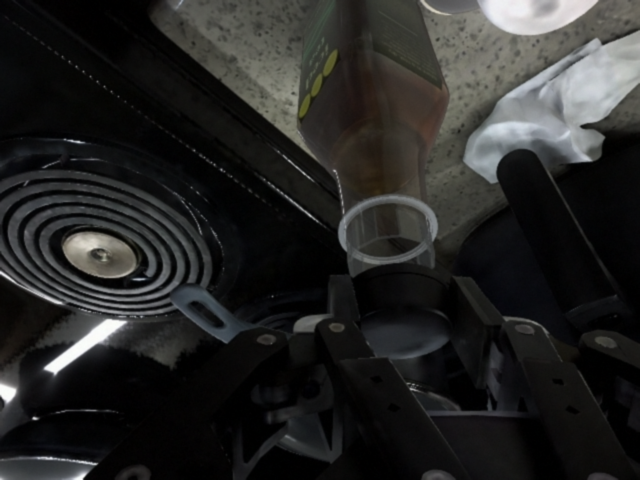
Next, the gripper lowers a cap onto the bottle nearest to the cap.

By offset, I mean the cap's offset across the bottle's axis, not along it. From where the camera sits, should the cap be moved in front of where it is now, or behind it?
in front
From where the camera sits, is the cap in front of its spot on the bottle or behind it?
behind
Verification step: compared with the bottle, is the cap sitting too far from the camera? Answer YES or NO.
YES
